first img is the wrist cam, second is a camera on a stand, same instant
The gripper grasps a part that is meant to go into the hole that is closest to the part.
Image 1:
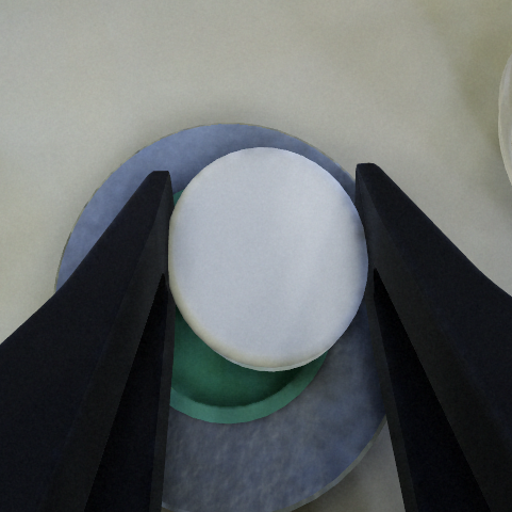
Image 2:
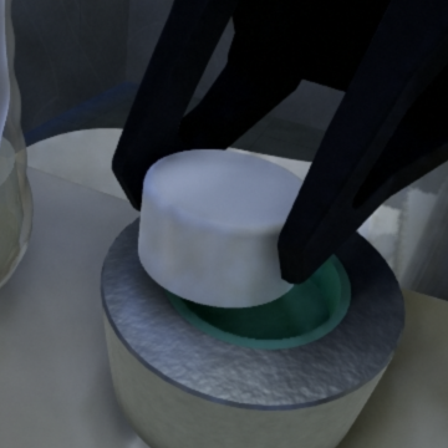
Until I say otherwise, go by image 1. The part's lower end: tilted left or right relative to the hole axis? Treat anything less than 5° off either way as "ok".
ok
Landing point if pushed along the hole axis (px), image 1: (266, 267)
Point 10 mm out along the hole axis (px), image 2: (266, 232)
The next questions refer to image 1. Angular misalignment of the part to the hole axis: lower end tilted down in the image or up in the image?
Up
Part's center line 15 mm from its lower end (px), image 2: (232, 181)
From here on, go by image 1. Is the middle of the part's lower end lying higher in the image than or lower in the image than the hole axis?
Higher
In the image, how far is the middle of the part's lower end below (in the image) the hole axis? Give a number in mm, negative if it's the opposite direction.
-3.2
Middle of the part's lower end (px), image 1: (266, 262)
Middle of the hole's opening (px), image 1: (225, 289)
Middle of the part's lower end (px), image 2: (219, 253)
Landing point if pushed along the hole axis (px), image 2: (218, 266)
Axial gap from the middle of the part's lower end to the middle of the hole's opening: 3.4 mm
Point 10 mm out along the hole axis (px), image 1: (220, 275)
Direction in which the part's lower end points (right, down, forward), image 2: [-0.18, 0.87, 0.46]
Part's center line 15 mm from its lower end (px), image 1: (264, 247)
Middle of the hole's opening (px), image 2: (258, 273)
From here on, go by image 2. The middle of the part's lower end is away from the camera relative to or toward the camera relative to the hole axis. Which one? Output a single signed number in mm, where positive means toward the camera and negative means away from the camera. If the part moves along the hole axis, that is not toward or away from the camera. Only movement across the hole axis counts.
-0.1
